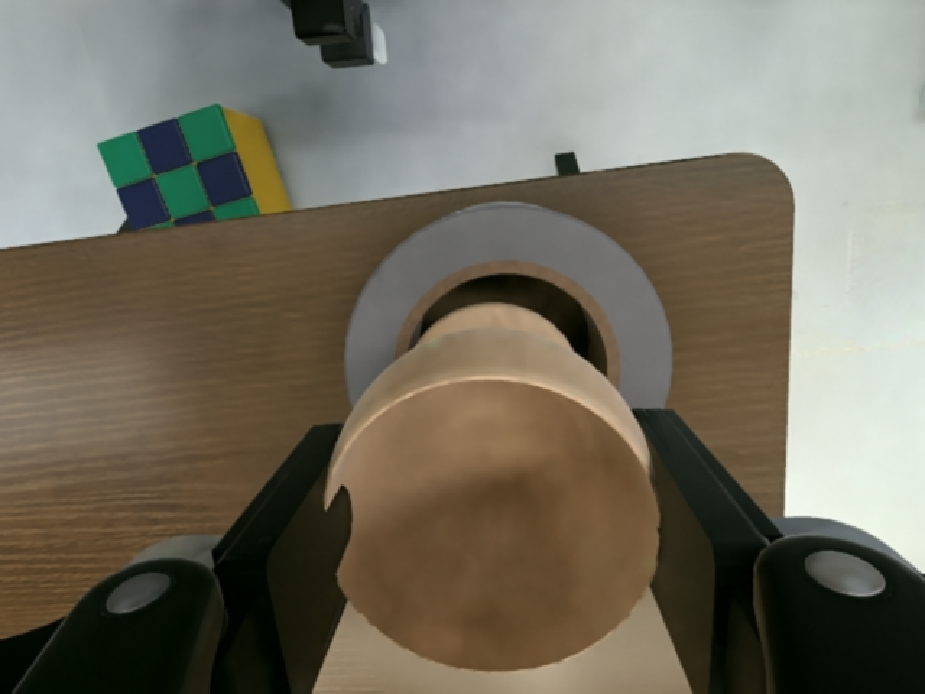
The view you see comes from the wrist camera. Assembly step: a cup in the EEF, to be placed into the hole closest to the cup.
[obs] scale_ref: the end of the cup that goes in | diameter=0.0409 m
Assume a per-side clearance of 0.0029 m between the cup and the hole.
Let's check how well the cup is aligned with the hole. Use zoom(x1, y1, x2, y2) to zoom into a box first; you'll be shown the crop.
zoom(290, 160, 760, 630)
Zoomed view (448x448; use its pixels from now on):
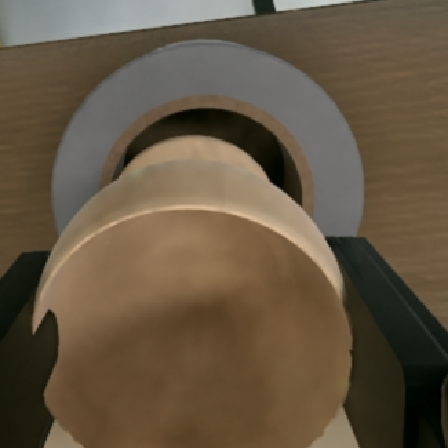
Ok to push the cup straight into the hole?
No. Move the cup 3.1 mm to the right and 3.1 mm nearer to the camera. Then slide it straight in.
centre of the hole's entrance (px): (205, 203)
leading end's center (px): (192, 217)
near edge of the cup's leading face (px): (190, 134)
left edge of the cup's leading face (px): (110, 218)
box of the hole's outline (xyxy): [109, 107, 301, 290]
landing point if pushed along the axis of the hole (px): (192, 215)
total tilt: 0°
